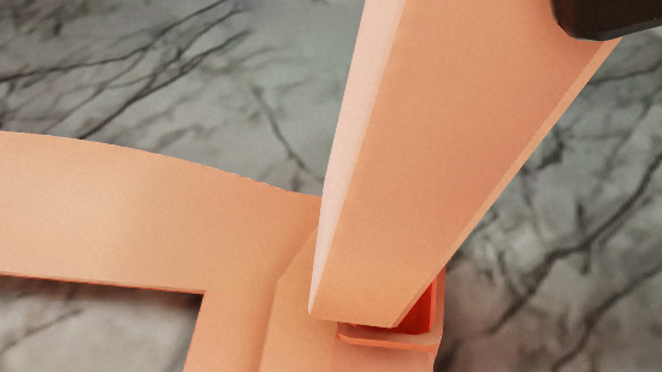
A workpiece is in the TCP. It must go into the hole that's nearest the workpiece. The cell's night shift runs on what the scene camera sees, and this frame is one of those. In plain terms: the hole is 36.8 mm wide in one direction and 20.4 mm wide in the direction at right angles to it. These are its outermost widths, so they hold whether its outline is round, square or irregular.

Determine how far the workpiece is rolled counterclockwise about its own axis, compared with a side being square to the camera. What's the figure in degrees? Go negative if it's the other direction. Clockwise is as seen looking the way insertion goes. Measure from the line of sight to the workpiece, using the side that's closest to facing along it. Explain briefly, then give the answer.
Across its lower end, its midline runs from (316, 241) to (401, 253)
Square to the camera, that would run from (319, 230) to (399, 264)
So it's rolled about 16° counterclockwise
=> 16
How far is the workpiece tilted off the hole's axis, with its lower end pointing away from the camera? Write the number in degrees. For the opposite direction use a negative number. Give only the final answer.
-1
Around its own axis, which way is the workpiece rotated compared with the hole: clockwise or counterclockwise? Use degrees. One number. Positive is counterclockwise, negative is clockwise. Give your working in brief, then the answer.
Across its lower end, its midline runs from (316, 241) to (401, 253)
Matched to the hole, that would run from (316, 239) to (401, 255)
So it's rolled about 3° counterclockwise
=> 3
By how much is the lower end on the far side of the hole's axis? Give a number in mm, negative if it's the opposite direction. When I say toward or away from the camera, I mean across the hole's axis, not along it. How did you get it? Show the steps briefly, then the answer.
Lower end at (359, 247), hole at (396, 258)
Gap along the axis ≈ 7.9 mm
Pushed straight in, it lands at (361, 261)
Its miss has a component of 0.8 px towards the camera
Scale that way ≈ 3.81 px/mm
Offset = 0.8 / 3.81 = 0.2 mm
=> -0.2
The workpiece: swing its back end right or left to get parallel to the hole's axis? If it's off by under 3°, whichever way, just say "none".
left
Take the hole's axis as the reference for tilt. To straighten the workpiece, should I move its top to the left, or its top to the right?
Top to the left
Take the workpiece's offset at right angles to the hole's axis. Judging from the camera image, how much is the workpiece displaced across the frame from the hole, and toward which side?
8.4 mm toward the left
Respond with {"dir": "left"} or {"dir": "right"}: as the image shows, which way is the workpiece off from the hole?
{"dir": "left"}
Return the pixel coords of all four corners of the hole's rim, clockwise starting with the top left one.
(363, 190), (441, 196), (434, 337), (344, 329)
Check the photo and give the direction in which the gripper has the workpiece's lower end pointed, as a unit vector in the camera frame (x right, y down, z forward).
[-0.20, 0.49, 0.85]
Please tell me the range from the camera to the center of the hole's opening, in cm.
12.7 cm
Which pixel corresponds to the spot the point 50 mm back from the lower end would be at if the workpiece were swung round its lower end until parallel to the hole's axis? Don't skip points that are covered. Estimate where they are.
(340, 101)
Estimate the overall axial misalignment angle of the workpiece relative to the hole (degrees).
14°
